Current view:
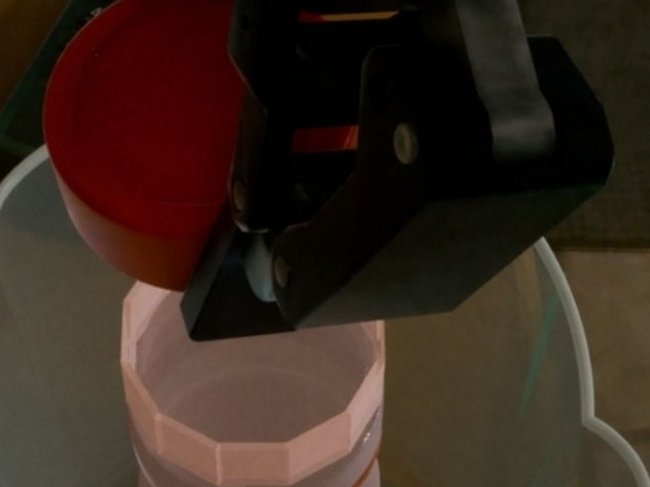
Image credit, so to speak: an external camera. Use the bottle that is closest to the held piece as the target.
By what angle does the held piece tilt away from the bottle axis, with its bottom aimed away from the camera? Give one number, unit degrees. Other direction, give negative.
-1
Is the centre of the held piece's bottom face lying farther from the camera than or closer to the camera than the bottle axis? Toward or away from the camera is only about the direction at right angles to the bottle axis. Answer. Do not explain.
Farther
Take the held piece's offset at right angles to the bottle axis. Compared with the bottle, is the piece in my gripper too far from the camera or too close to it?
It's too far from the camera.
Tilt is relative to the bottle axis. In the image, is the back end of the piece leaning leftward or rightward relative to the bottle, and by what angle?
Leftward, 5°
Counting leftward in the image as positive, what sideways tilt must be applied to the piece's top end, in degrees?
-5°
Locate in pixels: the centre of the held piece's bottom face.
x=215, y=161
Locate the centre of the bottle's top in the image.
x=253, y=329
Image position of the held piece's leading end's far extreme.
x=210, y=37
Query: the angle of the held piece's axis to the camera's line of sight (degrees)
34 deg
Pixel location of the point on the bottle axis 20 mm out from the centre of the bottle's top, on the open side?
x=251, y=274
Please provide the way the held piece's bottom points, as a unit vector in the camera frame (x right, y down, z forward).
[0.06, 0.54, 0.84]
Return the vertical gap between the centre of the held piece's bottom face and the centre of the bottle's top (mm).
22.6 mm
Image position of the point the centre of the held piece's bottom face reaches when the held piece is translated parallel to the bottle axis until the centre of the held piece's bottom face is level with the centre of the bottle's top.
x=219, y=228
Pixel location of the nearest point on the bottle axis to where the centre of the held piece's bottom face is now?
x=251, y=266
